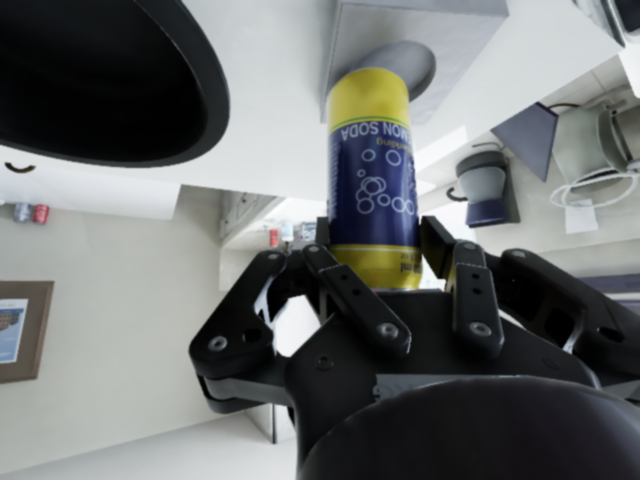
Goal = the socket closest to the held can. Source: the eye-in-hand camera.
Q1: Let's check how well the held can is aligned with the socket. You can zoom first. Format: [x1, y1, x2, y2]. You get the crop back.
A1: [200, 0, 560, 360]
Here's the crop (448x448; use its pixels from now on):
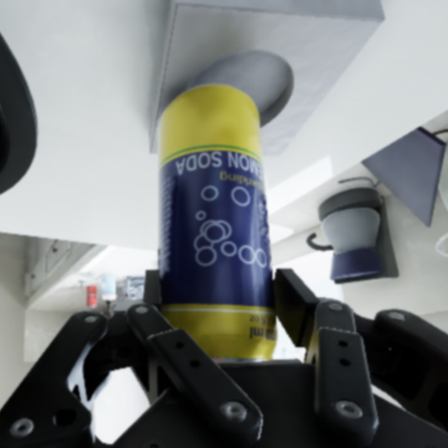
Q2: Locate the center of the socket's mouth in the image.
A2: [235, 101]
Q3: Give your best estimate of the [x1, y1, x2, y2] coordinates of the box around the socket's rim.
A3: [181, 50, 294, 139]
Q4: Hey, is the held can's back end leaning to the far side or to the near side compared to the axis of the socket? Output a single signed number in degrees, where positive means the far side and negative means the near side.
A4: -2
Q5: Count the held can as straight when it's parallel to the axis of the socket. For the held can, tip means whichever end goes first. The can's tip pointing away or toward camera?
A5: away
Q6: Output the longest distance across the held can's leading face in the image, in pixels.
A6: 89
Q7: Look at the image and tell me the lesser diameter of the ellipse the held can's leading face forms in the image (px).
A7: 64
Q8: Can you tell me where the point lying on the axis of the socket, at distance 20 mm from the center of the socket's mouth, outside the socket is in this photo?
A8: [239, 131]
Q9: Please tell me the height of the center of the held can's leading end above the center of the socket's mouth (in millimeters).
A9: 4
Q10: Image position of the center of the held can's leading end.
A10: [206, 118]
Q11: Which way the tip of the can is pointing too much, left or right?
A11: It points too much to the right.
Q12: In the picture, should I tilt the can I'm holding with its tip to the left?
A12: Yes
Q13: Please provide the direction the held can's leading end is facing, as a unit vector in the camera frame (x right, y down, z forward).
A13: [0.01, -0.97, 0.24]
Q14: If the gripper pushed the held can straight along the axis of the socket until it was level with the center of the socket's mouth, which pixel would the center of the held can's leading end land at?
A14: [206, 112]
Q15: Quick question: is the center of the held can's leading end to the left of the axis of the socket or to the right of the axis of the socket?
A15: Left
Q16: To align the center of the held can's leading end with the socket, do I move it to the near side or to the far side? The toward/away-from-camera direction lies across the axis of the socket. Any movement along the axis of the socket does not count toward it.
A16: Near side
